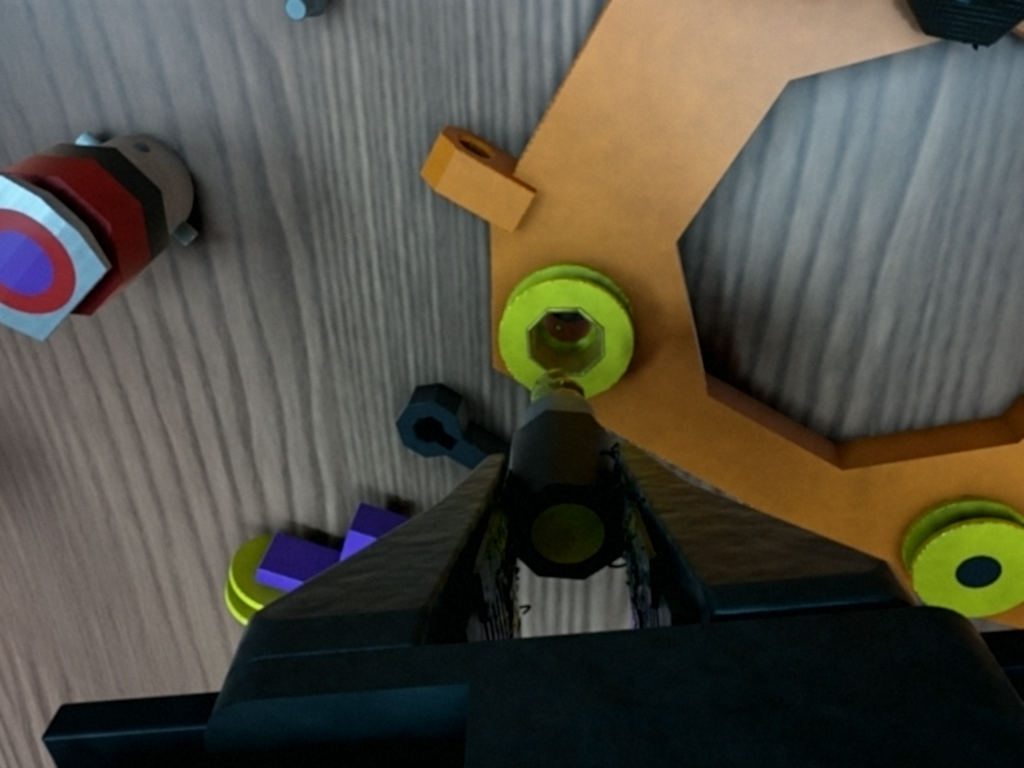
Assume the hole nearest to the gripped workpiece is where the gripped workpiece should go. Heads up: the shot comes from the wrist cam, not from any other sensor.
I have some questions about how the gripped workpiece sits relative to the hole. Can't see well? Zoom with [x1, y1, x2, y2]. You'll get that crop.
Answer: [430, 210, 730, 510]
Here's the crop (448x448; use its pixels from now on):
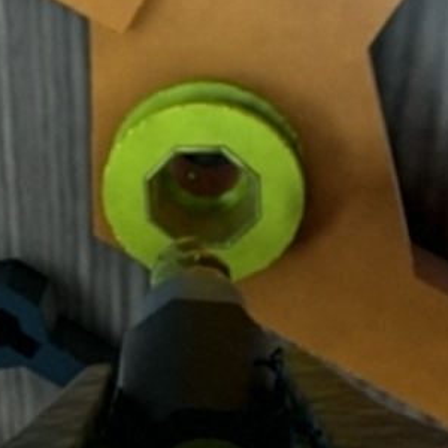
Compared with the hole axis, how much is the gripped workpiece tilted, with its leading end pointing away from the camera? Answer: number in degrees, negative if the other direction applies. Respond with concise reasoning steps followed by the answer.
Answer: If it were straight, the gripped workpiece would be seen about 31° from end-on
It's seen about 28° from end-on
Its rear end leans 31 - 28 = 3° nearer to the camera, so its leading end points further from the camera
So: 3
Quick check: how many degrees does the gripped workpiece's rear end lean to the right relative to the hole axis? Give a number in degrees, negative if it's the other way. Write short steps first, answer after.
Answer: Leading end at (190, 269)
30 mm back along its center line: (197, 374)
If it were straight, that would be at (172, 382)
The difference has a component of 23.9 px to the right
At about 7.54 px/mm, that's 23.9 / 7.54 = 3.2 mm
Its rear end leans asin(3.2 / 30) = 6° that way, so its leading end points to the left
So: 6
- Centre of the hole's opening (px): (202, 199)
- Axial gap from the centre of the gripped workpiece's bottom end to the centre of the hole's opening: 23.3 mm
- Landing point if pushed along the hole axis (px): (201, 199)
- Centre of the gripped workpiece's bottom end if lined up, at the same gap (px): (191, 269)
